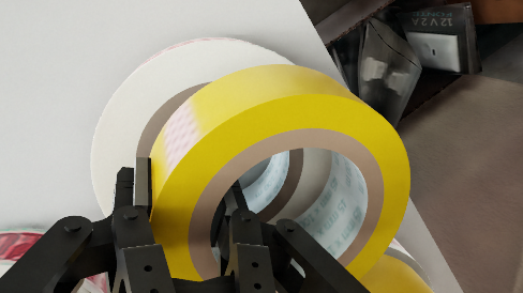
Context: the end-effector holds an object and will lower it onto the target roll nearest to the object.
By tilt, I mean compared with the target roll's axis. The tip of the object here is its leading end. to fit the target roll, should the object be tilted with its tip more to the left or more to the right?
right

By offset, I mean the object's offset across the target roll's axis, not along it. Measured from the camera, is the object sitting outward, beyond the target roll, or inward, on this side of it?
Outward

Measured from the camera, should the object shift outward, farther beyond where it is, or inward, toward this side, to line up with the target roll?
Inward

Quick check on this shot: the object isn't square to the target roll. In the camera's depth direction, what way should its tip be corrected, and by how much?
Away from the camera, 13°

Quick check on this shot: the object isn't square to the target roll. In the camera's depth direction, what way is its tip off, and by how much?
Toward the camera, 13°

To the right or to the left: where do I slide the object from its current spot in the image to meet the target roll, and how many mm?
To the left, 20.2 mm
